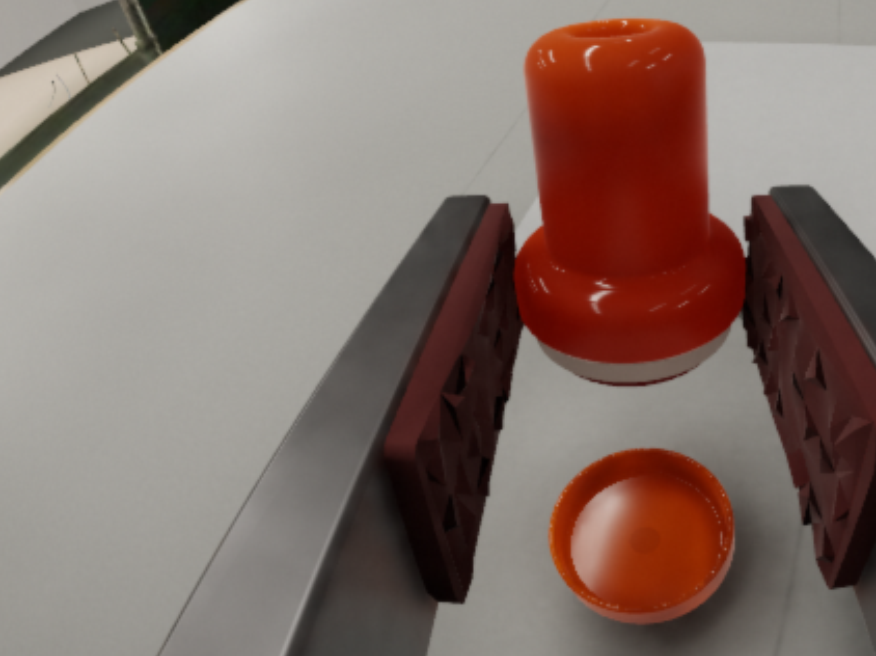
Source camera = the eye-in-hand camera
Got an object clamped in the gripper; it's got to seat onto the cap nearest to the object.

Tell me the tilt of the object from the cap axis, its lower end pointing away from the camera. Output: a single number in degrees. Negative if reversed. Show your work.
If it were straight, the object would be seen about 41° from end-on
It's seen about 53° from end-on
Its upper end leans 53 - 41 = 12° away from the camera, so its lower end points toward the camera
Answer: -12
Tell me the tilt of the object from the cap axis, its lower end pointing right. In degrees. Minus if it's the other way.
-8
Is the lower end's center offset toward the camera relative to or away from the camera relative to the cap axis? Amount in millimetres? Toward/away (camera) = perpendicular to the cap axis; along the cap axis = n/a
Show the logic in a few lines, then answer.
Lower end at (634, 331), cap at (639, 525)
Gap along the axis ≈ 24.3 mm
Pushed straight on, it lands at (657, 434)
Its miss has a component of 83.3 px away from the camera
Scale that way ≈ 6.14 px/mm
Offset = 83.3 / 6.14 = 13.6 mm
Answer: Away, 13.6 mm
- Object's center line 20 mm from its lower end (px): (622, 175)
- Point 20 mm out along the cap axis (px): (614, 457)
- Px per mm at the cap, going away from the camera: 6.5
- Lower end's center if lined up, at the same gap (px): (608, 438)
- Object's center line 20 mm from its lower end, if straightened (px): (604, 200)
